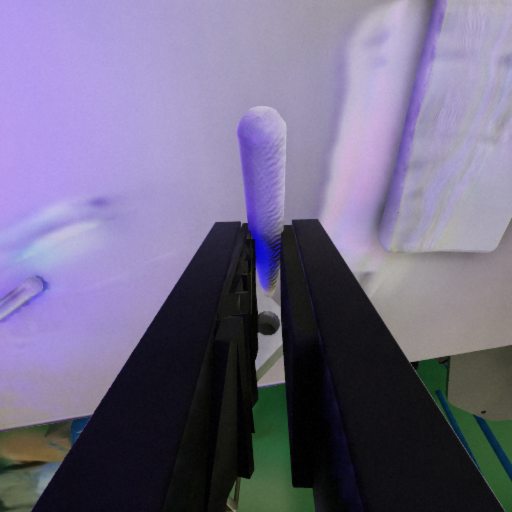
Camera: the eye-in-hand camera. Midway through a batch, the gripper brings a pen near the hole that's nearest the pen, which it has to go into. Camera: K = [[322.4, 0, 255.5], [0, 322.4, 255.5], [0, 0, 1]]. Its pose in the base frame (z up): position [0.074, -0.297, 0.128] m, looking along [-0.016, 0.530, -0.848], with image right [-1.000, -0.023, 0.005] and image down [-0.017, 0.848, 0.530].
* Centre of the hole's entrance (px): (267, 322)
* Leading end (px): (268, 293)
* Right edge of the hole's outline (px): (279, 325)
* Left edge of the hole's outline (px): (254, 320)
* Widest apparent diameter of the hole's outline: 25 px
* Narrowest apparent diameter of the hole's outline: 24 px
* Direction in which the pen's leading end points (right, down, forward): [0.05, 0.54, 0.84]
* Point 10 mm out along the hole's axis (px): (269, 314)
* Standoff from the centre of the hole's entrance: 0.0166 m
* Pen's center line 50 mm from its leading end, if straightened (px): (284, 195)
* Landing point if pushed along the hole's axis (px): (266, 310)

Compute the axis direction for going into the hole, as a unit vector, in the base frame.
[0.00, 0.87, -0.50]

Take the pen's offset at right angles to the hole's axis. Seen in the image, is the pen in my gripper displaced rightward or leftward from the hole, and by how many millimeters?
Leftward, 1.2 mm

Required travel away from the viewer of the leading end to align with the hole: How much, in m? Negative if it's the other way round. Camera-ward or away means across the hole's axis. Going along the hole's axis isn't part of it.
-0.0047

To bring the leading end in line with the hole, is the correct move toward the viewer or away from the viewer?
Toward

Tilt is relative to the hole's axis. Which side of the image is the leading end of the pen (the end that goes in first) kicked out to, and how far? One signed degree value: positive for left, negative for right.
-5°

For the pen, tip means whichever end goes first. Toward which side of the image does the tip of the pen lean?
Right

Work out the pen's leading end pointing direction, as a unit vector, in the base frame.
[-0.07, 0.90, -0.43]

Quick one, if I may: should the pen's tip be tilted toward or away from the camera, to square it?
Away

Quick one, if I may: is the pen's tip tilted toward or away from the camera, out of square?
Toward

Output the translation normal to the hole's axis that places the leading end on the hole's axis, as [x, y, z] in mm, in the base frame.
[-0.4, 2.4, 4.2]
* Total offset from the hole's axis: 0.0049 m
